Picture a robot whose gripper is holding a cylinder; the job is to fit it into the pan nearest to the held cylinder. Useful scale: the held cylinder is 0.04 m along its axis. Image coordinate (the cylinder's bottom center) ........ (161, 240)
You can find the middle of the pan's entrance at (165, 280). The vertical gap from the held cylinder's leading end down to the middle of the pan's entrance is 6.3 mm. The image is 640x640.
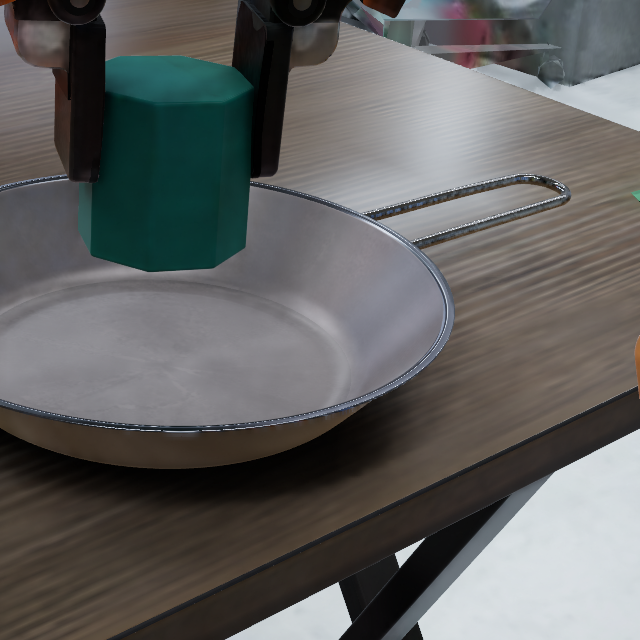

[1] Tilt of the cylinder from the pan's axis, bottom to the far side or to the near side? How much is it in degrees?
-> 2° to the near side
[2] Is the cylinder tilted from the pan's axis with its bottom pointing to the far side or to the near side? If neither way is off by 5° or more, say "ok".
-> ok
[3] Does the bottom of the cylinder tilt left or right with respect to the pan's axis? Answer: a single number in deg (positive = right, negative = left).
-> 0
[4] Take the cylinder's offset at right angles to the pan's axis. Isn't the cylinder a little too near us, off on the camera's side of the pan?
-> No
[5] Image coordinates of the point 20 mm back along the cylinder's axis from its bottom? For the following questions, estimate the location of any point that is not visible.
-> (165, 160)
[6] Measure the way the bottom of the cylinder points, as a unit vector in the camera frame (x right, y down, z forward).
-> [-0.08, 0.90, 0.42]
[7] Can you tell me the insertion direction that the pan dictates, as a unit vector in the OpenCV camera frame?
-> [-0.08, 0.89, 0.45]
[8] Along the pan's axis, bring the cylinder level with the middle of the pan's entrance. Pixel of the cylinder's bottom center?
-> (160, 264)
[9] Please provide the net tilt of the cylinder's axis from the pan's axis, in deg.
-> 2
